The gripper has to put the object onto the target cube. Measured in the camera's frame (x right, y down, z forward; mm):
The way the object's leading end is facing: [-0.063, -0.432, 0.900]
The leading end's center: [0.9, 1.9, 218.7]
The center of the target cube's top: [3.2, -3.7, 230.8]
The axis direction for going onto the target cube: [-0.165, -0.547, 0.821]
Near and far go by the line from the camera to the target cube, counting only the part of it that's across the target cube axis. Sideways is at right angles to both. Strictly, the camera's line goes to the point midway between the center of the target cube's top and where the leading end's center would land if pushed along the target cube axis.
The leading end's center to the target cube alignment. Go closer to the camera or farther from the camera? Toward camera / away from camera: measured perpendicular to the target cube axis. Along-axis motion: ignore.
farther
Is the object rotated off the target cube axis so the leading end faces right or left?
right
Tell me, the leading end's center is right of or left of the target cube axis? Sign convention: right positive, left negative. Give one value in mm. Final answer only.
-3.8
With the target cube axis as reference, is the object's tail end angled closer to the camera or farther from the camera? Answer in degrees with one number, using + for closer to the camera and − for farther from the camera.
9
